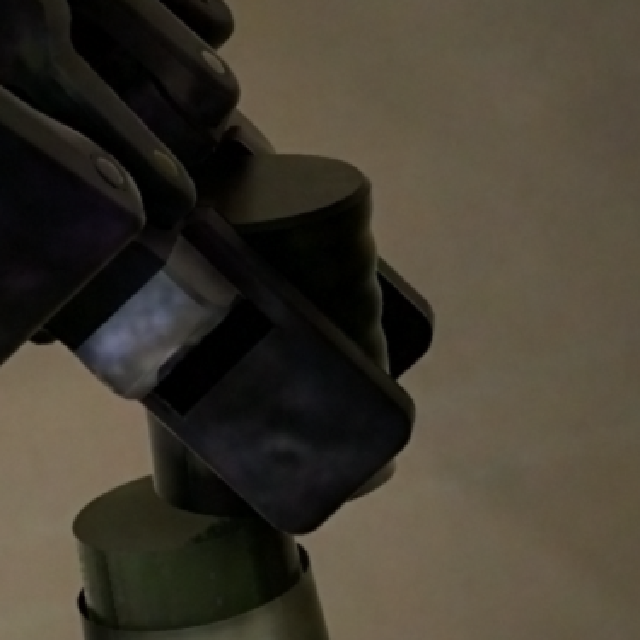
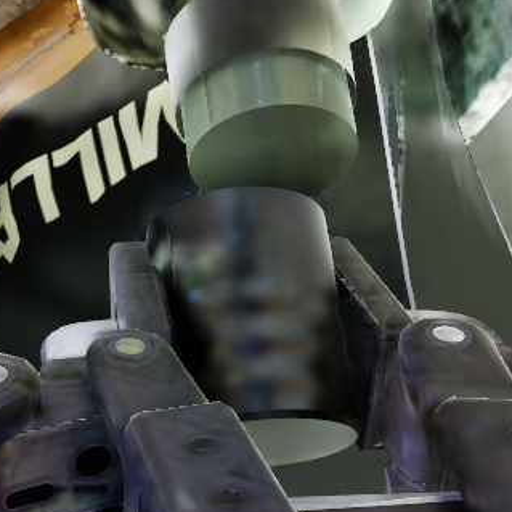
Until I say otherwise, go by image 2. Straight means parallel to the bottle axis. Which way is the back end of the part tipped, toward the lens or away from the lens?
Away from the lens
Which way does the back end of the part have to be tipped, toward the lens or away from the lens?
Toward the lens
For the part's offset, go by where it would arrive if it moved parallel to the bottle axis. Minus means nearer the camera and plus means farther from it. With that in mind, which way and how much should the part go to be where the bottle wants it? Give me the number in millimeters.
-12.8 mm
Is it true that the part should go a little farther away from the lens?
No
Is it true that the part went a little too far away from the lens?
Yes
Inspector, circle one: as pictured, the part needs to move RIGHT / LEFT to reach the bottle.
Right
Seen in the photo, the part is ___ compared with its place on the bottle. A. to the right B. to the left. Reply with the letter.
B
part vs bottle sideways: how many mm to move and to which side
8.0 mm, right
